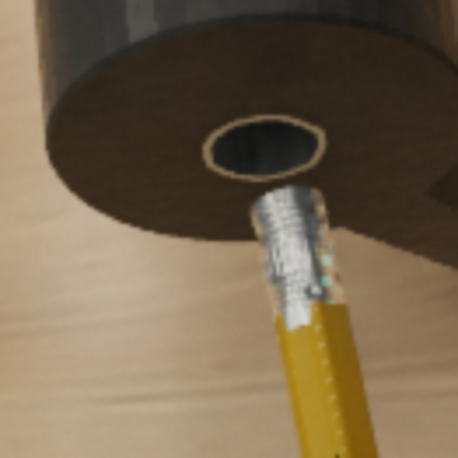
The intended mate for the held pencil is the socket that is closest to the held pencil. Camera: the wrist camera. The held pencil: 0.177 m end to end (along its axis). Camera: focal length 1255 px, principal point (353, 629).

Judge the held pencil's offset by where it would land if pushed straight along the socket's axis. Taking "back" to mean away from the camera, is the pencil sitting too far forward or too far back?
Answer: too far forward

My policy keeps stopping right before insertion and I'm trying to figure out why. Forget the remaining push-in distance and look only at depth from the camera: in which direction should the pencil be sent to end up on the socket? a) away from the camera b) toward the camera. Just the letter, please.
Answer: a

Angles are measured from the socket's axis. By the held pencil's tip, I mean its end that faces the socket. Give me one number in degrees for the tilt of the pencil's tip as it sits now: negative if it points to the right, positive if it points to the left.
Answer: +5°

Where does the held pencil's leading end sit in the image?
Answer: (286, 205)

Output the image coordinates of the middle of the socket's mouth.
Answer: (264, 149)

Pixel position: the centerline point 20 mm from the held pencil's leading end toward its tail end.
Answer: (325, 392)

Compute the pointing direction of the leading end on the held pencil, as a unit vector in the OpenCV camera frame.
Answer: [-0.20, -0.97, 0.13]

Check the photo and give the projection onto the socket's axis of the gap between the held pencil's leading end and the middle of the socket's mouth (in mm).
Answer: 9 mm

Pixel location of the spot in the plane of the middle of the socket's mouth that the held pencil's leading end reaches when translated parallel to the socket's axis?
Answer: (277, 120)

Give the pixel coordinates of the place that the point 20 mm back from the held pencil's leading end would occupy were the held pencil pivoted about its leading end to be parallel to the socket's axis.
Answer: (307, 395)
